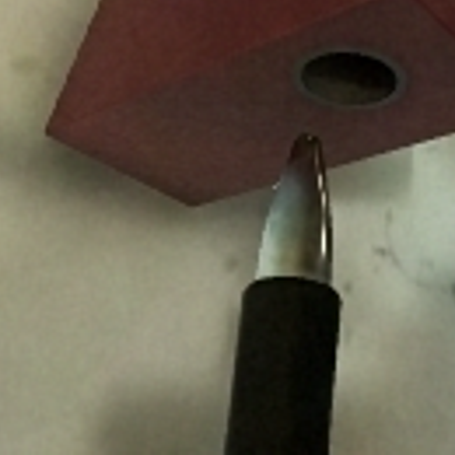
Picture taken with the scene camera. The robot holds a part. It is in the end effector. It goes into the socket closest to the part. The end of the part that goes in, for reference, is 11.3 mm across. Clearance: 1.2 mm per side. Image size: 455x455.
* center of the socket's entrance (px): (349, 80)
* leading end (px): (308, 137)
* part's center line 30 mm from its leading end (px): (281, 411)
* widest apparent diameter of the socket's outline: 97 px
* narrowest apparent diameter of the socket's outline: 52 px
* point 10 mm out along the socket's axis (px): (342, 147)
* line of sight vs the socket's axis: 59°
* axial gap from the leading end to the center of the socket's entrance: 8.3 mm
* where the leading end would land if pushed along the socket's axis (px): (315, 82)
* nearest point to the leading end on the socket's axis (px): (343, 135)
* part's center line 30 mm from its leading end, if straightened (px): (271, 412)
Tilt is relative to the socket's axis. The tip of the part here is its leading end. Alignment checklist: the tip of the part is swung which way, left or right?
left
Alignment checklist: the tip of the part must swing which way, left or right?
right
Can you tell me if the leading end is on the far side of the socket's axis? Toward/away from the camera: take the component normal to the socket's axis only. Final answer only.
yes
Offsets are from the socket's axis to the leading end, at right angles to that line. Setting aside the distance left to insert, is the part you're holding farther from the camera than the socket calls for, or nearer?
Farther
